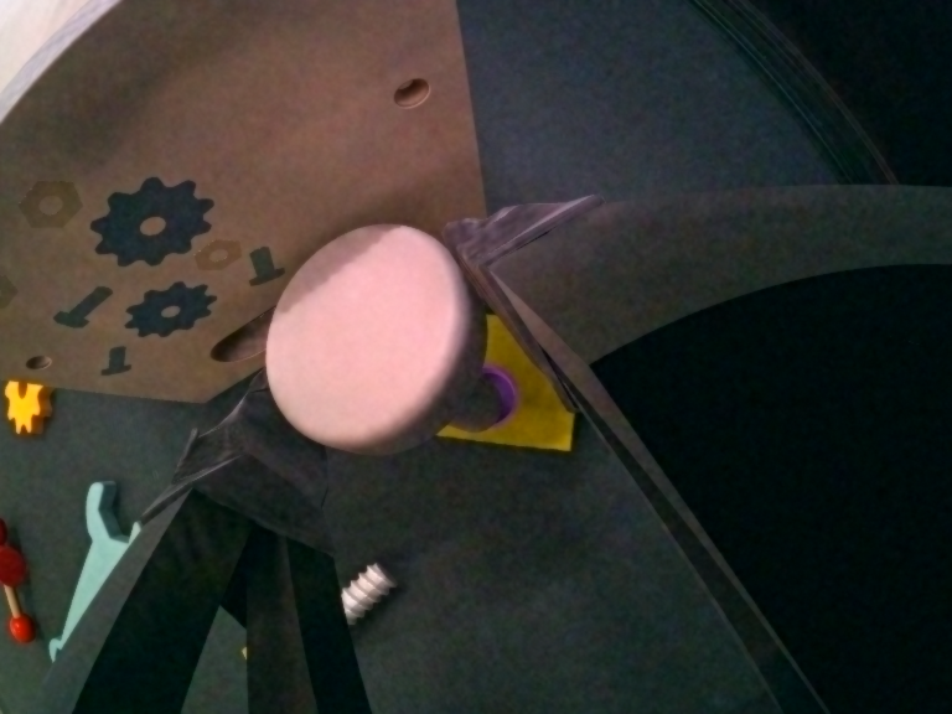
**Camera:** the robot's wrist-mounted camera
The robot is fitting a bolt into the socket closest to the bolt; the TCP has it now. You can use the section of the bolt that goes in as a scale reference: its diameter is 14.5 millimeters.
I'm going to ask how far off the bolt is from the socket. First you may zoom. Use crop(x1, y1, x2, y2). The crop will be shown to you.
crop(340, 290, 550, 500)
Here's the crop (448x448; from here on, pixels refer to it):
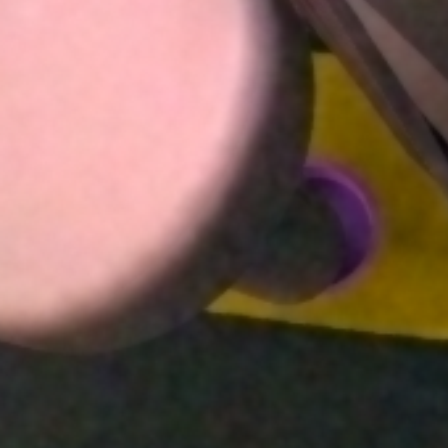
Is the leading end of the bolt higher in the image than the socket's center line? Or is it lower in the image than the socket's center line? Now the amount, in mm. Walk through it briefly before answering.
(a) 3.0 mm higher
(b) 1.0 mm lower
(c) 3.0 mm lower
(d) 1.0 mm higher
Bottom at (289, 247), socket at (311, 227)
Gap along the axis ≈ 12.3 mm
Pushed straight in, it lands at (297, 250)
Its miss has a component of 23.7 px down in the image
Scale that way ≈ 7.78 px/mm
Offset = 23.7 / 7.78 = 3.0 mm
Answer: c
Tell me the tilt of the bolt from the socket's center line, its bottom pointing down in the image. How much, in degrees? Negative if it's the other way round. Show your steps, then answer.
Bottom at (289, 247)
50 mm back along its center line: (64, 100)
If it were straight, that would be at (228, 220)
The difference has a component of 125.7 px up in the image
At about 15.09 px/mm, that's 125.7 / 15.09 = 8.3 mm
Its top leans asin(8.3 / 50) = 10° that way, so its bottom points down in the image
Answer: 10
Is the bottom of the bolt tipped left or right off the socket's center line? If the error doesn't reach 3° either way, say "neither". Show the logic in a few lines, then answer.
Bottom at (289, 247)
50 mm back along its center line: (64, 100)
If it were straight, that would be at (228, 220)
The difference has a component of 174.7 px left
At about 14.65 px/mm, that's 174.7 / 14.65 = 11.9 mm
Its top leans asin(11.9 / 50) = 14° that way, so its bottom points right
Answer: right
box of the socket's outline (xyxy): [250, 166, 371, 288]
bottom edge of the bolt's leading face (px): (286, 306)
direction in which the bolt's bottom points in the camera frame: [0.31, 0.30, 0.90]
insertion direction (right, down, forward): [0.08, 0.14, 0.99]
